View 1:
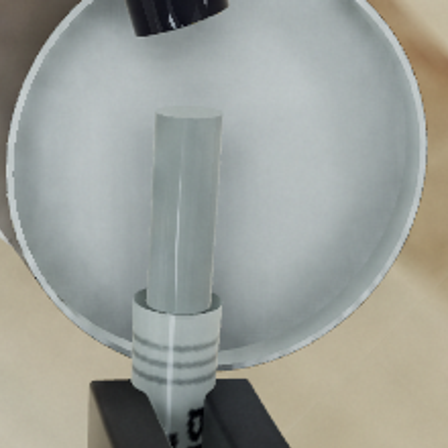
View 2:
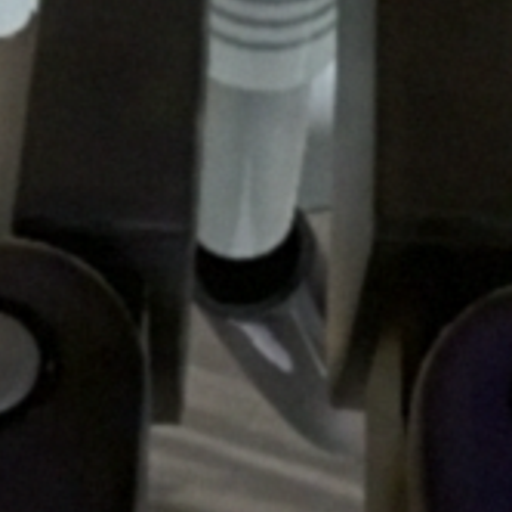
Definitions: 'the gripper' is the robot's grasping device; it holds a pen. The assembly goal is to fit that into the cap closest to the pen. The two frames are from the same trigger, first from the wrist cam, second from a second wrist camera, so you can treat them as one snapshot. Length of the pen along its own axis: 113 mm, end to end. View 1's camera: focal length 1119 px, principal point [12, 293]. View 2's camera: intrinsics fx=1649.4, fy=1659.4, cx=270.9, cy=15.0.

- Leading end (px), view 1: [189, 111]
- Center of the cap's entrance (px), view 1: [182, 22]
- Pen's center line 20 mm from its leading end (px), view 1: [180, 255]
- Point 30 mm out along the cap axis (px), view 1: [242, 233]
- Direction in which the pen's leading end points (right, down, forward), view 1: [0.00, -0.94, -0.34]
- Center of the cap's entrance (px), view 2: [245, 251]
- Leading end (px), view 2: [239, 209]
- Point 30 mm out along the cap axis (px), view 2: [138, 82]
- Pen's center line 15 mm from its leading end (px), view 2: [249, 110]
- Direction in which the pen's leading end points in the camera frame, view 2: [-0.07, 0.59, 0.80]
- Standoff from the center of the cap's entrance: 11.2 mm
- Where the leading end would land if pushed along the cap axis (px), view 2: [273, 265]
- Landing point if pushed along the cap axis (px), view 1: [165, 29]
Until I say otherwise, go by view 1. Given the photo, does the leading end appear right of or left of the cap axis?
Left
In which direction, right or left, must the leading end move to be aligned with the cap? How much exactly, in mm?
2.4 mm right
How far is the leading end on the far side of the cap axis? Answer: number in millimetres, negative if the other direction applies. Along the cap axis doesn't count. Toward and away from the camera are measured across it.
-2.1
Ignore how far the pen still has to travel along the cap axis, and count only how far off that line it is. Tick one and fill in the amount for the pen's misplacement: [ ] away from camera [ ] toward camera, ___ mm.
Toward camera, 2.1 mm
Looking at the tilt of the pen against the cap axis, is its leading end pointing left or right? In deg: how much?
19 degrees right
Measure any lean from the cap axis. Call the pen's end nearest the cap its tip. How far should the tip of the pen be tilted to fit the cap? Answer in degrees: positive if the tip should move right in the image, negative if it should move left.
-19°
